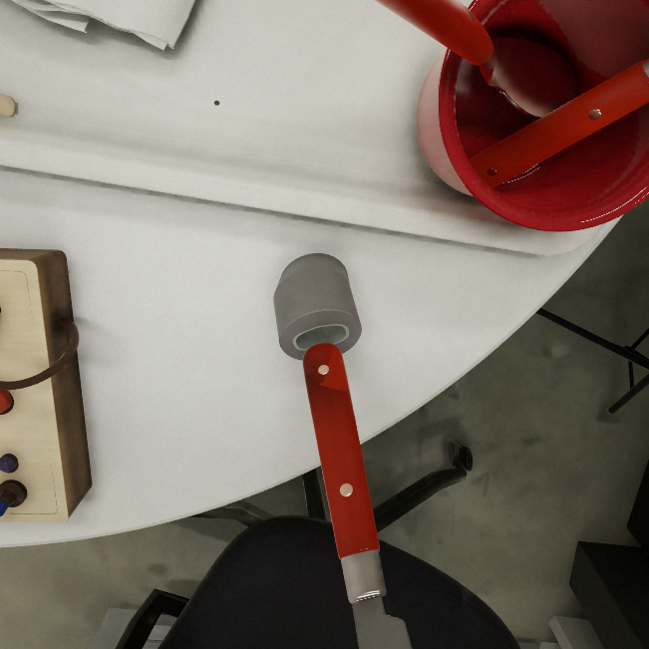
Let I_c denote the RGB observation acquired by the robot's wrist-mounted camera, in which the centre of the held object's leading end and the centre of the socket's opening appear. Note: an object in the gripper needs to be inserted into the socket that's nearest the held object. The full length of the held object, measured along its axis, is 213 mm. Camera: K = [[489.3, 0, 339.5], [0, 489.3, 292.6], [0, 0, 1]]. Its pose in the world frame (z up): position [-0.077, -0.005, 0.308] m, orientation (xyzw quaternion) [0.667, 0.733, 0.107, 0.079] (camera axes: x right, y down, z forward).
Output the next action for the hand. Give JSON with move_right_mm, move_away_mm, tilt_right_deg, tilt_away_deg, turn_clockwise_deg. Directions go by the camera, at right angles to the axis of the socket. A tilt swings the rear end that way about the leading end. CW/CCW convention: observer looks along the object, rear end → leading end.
{"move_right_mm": 1.3, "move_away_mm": 0.4, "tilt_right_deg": 1, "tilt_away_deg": 0, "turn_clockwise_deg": 0}

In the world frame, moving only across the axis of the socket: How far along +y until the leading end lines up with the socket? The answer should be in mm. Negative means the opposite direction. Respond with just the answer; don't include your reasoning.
1.3

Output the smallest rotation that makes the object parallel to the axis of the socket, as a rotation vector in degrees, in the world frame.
[-1, 0, 0]

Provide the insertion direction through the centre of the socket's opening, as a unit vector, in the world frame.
[-0.52, -0.22, -0.83]
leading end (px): x=319, y=345
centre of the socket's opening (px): x=321, y=337
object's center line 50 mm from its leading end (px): x=339, y=450
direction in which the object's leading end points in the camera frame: [-0.18, -0.73, 0.65]
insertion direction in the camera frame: [-0.19, -0.73, 0.65]
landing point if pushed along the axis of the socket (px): x=318, y=337
